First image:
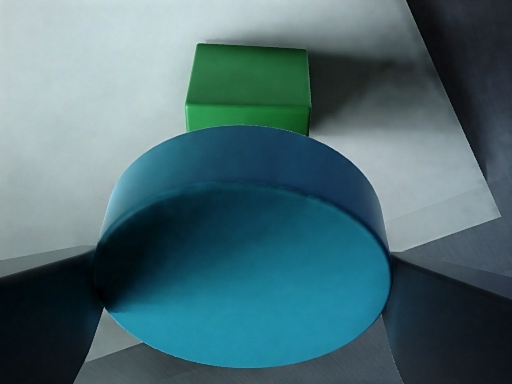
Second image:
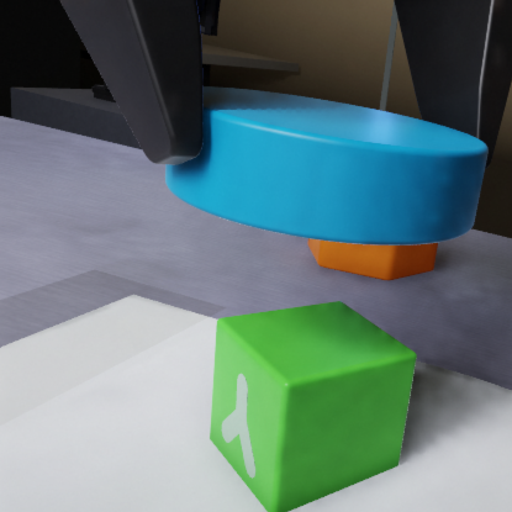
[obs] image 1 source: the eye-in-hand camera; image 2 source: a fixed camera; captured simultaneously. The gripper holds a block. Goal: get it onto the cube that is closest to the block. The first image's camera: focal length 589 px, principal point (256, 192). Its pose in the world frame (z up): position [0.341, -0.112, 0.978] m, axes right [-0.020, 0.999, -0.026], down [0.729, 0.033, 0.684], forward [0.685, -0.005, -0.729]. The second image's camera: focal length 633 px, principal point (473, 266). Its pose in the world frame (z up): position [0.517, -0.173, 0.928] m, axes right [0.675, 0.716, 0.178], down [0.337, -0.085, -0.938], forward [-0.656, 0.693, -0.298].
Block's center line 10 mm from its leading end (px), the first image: (243, 272)
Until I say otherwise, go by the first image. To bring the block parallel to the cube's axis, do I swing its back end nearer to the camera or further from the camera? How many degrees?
0 degrees
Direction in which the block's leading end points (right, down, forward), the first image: [0.02, -0.69, 0.72]
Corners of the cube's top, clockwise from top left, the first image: (182, 103), (313, 107), (303, 201), (190, 197)
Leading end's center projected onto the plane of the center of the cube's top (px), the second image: (313, 329)
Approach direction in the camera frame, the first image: [0.03, -0.68, 0.73]
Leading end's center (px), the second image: (328, 198)
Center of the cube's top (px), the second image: (317, 335)
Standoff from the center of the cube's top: 25 mm
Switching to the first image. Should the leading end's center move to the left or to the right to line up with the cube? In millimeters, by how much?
0 mm
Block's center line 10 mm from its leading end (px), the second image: (335, 142)
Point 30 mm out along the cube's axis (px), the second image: (336, 175)
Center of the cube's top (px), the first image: (247, 155)
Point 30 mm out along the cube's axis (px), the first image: (241, 258)
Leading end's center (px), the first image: (245, 231)
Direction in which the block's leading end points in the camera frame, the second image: [-0.19, 0.94, 0.30]
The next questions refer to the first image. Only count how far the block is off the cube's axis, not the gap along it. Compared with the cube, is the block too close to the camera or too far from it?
Too close
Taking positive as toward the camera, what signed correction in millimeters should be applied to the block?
-2 mm
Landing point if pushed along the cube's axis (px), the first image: (249, 147)
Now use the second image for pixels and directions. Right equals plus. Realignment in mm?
1 mm
